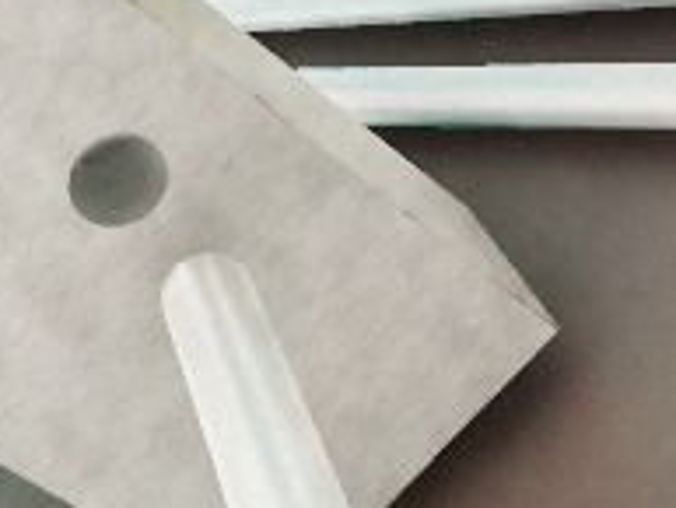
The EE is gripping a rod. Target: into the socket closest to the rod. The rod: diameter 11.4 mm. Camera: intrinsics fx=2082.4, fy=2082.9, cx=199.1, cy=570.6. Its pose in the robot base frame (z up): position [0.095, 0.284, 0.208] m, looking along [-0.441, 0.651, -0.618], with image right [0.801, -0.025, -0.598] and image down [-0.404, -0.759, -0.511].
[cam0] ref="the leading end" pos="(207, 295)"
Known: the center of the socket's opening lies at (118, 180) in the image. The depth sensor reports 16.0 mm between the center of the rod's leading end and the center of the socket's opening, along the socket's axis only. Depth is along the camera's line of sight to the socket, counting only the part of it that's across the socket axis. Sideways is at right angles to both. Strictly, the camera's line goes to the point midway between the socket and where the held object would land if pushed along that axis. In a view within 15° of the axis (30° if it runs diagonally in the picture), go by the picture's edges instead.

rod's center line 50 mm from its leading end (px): (278, 483)
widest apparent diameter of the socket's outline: 103 px
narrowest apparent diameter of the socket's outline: 89 px
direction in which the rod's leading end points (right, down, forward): [-0.15, -0.51, 0.85]
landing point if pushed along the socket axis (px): (174, 233)
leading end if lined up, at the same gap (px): (149, 242)
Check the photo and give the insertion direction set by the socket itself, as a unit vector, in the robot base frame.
[-0.30, 0.95, 0.00]
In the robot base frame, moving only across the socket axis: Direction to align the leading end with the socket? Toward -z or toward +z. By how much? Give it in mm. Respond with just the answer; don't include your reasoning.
+z, 11.3 mm
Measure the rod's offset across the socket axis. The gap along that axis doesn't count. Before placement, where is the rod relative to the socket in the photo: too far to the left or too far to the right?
It's too far to the right.
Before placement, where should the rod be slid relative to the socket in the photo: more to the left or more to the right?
It should be slid more to the left.
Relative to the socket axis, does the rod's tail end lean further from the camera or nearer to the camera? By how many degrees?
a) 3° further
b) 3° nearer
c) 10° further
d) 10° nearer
d
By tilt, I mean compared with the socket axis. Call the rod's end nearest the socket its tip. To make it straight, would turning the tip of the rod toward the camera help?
Yes
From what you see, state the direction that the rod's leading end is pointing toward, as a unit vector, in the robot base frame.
[-0.29, 0.94, -0.18]
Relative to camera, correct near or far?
Near
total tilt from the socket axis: 10°
